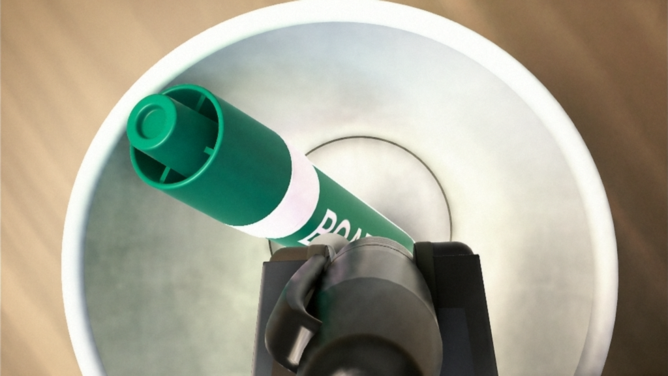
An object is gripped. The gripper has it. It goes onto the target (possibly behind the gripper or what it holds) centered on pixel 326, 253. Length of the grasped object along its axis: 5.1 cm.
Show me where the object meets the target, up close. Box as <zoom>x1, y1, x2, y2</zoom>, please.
<zoom>260, 176, 460, 376</zoom>
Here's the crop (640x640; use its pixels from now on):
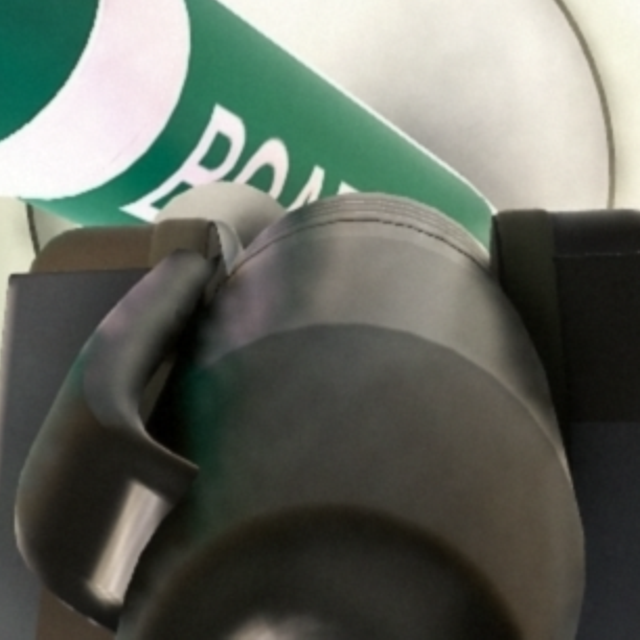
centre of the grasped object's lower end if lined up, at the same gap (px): (154, 314)
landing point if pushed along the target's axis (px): (378, 272)

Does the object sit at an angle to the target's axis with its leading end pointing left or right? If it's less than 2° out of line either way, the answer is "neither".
neither

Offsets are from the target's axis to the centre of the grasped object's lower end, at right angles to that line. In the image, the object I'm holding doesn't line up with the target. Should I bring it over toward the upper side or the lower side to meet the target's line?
upper
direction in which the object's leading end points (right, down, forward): [0.08, 0.01, 1.00]

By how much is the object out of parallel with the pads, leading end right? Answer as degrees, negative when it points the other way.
0
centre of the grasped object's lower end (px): (366, 345)
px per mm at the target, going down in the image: 19.6

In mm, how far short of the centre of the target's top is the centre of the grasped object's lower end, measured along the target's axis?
Unclear when looking along the axis: probably 16 to 28 mm. A side view would help.
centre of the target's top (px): (211, 247)

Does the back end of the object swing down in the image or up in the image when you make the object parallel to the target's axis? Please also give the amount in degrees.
2° down

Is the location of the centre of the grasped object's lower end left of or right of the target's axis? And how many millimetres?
8.5 mm right

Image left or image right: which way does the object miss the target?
Image right
